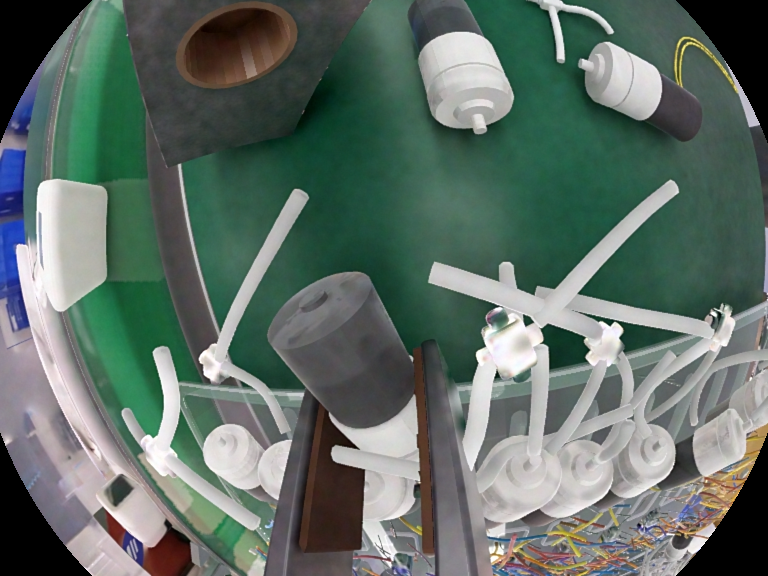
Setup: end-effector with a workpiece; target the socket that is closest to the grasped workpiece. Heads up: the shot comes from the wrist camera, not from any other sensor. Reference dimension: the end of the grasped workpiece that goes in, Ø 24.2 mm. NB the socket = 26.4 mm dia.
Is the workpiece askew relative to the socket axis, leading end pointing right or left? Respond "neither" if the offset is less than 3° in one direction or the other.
Left
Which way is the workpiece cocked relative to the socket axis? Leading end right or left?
Left
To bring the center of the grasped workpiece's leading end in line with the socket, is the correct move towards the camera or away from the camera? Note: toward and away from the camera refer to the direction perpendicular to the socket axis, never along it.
Towards
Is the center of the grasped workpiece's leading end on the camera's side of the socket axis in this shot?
No
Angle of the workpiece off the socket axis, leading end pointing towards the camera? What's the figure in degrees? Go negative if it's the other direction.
17
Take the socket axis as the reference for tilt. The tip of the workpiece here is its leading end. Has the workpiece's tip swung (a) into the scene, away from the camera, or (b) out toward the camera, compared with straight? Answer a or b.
b
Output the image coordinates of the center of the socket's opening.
[237, 49]
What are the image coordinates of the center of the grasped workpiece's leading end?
[311, 297]
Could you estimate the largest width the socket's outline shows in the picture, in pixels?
111 px
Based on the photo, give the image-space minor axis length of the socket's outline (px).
70 px
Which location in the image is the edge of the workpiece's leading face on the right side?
[358, 269]
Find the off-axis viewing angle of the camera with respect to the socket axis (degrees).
43°
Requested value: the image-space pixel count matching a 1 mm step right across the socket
4.2
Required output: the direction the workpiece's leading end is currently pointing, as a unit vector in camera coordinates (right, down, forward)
[-0.39, -0.80, -0.46]
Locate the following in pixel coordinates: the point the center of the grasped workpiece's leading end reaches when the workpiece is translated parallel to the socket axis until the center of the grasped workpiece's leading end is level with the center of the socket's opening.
[236, 55]
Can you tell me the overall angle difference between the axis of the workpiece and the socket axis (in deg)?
19°
